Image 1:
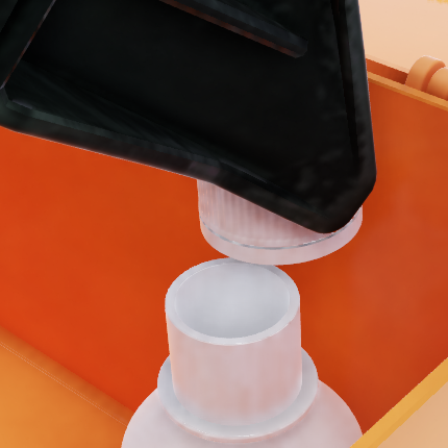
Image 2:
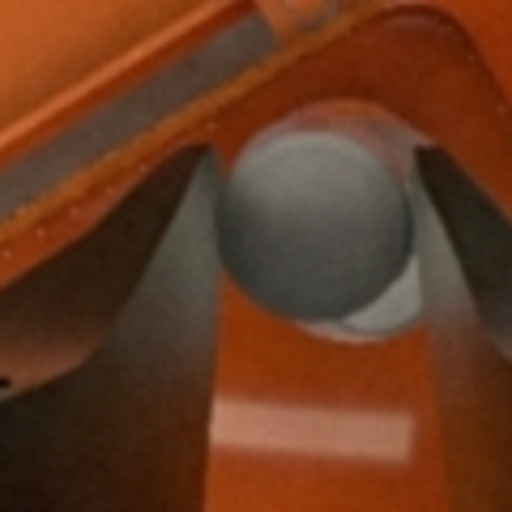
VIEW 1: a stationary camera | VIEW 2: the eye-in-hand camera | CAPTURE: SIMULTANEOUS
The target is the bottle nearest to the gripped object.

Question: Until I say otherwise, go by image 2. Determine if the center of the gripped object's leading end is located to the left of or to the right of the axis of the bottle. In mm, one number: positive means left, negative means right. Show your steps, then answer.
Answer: Leading end at (316, 204), bottle at (375, 272)
Gap along the axis ≈ 6.8 mm
Pushed straight on, it lands at (314, 198)
Its miss has a component of 61.4 px left
Scale that way ≈ 6.18 px/mm
Offset = 61.4 / 6.18 = 9.9 mm
So: +9.9
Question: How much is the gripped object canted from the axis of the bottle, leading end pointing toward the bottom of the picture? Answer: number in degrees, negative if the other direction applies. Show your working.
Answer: Leading end at (316, 204)
20 mm back along its center line: (312, 229)
If it were straight, that would be at (321, 227)
The difference has a component of 1.9 px toward the bottom of the picture
At about 7.22 px/mm, that's 1.9 / 7.22 = 0.3 mm
Its back end leans asin(0.3 / 20) = 1° that way, so its leading end points toward the top of the picture
So: -1
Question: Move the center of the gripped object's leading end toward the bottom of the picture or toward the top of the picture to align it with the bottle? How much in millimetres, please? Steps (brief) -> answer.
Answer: Leading end at (316, 204), bottle at (375, 272)
Gap along the axis ≈ 6.8 mm
Pushed straight on, it lands at (314, 198)
Its miss has a component of 74.6 px toward the top of the picture
Scale that way ≈ 6.07 px/mm
Offset = 74.6 / 6.07 = 12.3 mm
So: 12.3 mm down
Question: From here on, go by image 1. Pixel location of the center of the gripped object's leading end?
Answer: (280, 218)
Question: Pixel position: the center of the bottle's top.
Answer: (231, 299)
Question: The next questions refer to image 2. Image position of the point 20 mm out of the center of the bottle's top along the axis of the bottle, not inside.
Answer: (387, 302)
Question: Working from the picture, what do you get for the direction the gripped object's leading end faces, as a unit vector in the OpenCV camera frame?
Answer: [0.05, -0.06, 1.00]
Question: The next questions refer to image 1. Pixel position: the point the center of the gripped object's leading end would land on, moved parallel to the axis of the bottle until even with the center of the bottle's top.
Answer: (282, 249)
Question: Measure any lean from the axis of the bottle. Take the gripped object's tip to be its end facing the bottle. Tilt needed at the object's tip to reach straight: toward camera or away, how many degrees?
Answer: Away, 3°
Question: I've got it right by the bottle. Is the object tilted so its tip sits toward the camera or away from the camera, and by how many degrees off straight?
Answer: Tip toward the camera, 3°
